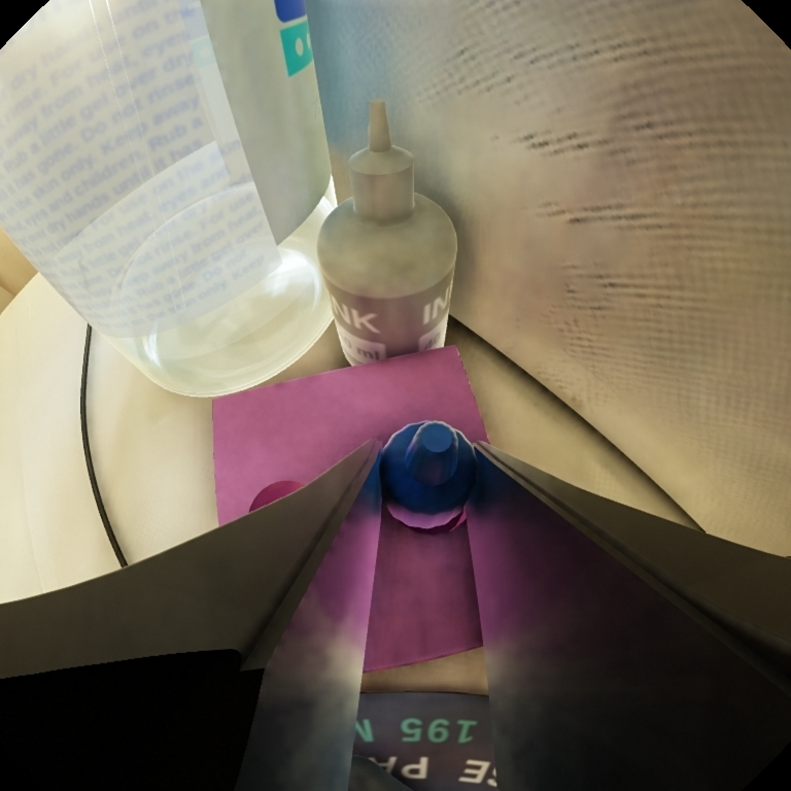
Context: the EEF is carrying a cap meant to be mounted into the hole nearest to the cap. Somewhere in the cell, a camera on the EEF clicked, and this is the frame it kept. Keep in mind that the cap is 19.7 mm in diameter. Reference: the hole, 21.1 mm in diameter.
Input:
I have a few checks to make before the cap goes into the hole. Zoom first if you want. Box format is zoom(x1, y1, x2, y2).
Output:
zoom(310, 370, 520, 580)
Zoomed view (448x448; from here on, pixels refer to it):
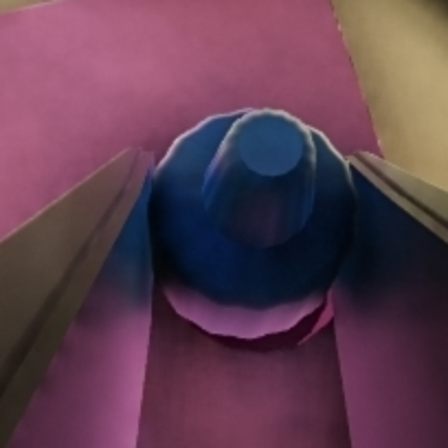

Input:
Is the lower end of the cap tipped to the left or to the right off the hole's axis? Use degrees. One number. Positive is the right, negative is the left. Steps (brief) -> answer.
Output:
Lower end at (245, 242)
20 mm back along its center line: (261, 181)
If it were straight, that would be at (256, 190)
The difference has a component of 4.9 px to the right
At about 12.79 px/mm, that's 4.9 / 12.79 = 0.4 mm
Its top leans asin(0.4 / 20) = 1° that way, so its lower end points to the left
Answer: -1

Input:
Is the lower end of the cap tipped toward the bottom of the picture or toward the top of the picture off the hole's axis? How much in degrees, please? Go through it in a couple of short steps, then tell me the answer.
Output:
Lower end at (245, 242)
20 mm back along its center line: (261, 181)
If it were straight, that would be at (256, 190)
The difference has a component of 8.9 px toward the top of the picture
At about 12.3 px/mm, that's 8.9 / 12.3 = 0.7 mm
Its top leans asin(0.7 / 20) = 2° that way, so its lower end points toward the bottom of the picture
Answer: down, 2 deg

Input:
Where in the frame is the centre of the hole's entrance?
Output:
(258, 259)

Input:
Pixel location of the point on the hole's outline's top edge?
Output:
(256, 169)

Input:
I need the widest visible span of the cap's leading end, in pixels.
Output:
195 px

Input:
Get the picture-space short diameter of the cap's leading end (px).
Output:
184 px

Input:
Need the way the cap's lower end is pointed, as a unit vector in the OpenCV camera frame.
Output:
[0.01, 0.46, 0.89]

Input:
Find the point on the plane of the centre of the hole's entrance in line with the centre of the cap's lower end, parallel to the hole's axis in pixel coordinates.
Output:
(241, 257)

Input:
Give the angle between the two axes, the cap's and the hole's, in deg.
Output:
2 deg
